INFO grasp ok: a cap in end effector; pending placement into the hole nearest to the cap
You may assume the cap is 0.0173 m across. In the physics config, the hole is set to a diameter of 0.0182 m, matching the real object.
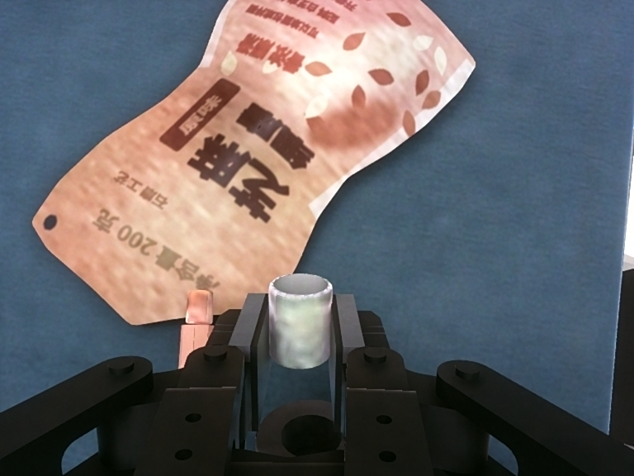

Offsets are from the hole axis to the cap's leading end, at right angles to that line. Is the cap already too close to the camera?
No
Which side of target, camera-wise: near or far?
Far.
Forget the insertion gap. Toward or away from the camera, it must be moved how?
Toward the camera
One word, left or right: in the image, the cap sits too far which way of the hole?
left
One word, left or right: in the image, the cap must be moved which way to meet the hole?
right
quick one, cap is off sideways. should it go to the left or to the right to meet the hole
to the right
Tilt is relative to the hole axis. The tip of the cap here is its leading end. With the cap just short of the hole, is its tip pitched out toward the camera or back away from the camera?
Out toward the camera
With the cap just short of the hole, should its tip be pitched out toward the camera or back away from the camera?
Back away from the camera
